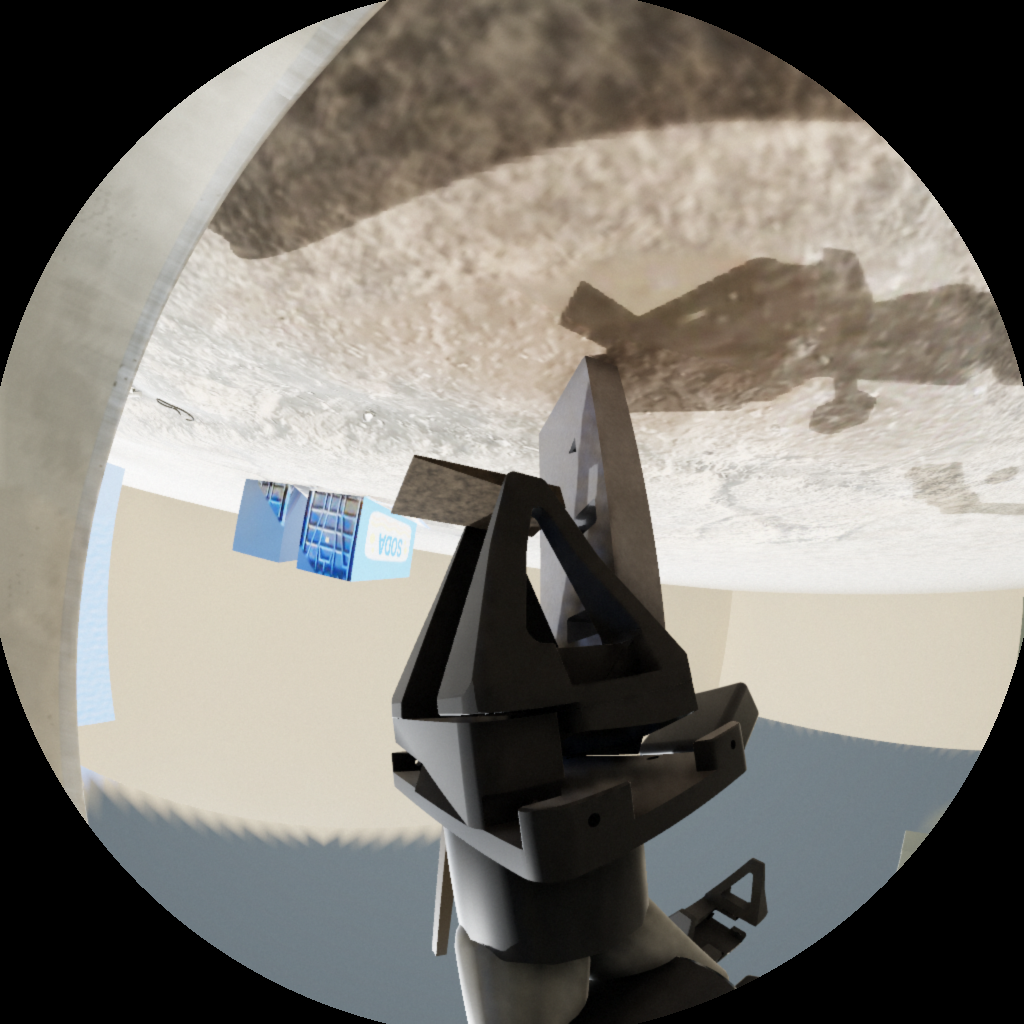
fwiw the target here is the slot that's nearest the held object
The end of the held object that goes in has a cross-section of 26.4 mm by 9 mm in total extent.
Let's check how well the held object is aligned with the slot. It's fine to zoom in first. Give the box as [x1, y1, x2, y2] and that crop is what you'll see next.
[370, 380, 640, 650]
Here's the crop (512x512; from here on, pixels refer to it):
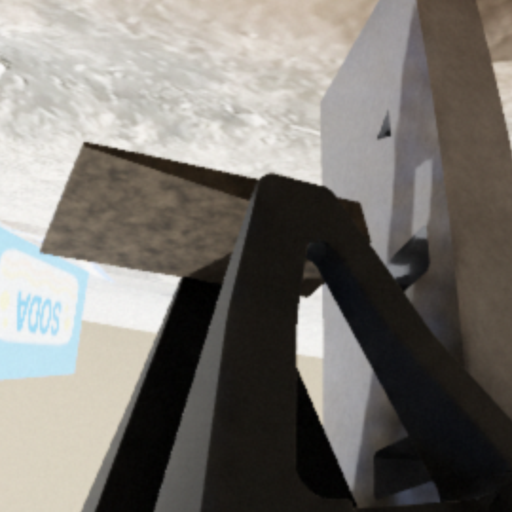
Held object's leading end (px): x=334, y=252
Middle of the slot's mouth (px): x=396, y=275
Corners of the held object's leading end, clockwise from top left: x=302, y=261, x=364, y=203, x=372, y=242, x=307, y=298
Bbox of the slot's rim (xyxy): [368, 222, 430, 322]
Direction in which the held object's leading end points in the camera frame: [0.88, 0.15, 0.46]
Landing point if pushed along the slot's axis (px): x=397, y=264

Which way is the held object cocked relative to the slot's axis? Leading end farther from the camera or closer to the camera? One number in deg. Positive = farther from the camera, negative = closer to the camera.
13

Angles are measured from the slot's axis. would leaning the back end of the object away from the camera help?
yes

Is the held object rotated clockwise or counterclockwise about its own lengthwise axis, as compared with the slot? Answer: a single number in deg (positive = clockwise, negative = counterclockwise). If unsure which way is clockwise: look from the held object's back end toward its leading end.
-4

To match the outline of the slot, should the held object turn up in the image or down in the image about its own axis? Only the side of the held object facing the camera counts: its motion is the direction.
Down

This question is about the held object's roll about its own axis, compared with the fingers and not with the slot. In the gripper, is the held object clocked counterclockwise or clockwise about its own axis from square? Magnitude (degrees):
0°
